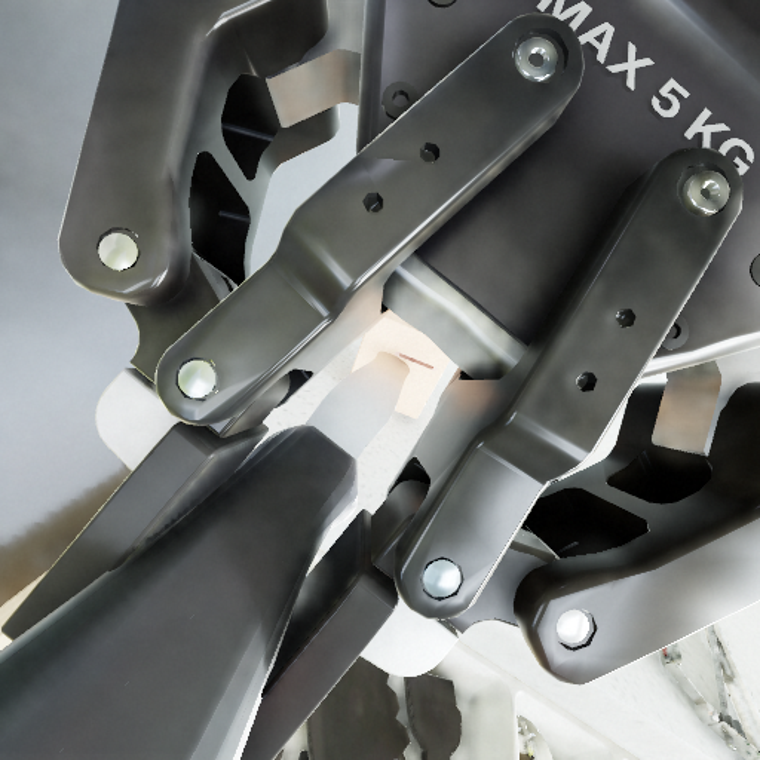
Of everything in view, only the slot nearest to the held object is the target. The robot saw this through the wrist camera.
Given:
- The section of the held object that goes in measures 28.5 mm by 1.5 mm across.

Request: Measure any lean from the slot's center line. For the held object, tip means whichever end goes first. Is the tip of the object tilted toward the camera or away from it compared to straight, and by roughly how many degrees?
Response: Away from the camera, 14°
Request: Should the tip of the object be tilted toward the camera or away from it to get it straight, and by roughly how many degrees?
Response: Toward the camera, 14°
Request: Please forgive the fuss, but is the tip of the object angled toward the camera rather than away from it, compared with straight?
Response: No
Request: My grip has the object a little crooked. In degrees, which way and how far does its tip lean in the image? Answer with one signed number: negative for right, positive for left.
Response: -3°
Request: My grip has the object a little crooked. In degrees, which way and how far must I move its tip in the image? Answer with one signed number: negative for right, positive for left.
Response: 3°
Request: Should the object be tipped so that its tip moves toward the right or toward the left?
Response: Its tip should move toward the left.
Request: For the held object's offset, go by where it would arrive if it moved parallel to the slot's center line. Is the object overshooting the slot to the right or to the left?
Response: left
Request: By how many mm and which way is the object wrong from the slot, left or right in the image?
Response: 15.6 mm left
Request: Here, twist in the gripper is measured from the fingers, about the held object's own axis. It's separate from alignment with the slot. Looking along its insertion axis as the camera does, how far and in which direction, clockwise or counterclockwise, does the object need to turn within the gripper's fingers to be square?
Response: It needs to turn 8° clockwise in the fingers.
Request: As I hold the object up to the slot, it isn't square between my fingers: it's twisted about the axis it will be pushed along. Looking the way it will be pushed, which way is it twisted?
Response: Counterclockwise
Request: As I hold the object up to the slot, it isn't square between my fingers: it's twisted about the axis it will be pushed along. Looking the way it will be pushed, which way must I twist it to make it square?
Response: Clockwise
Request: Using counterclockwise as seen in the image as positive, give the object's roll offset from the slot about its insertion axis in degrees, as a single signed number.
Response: -8
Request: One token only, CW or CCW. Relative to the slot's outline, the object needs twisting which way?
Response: CCW
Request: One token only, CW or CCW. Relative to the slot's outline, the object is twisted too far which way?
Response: CW
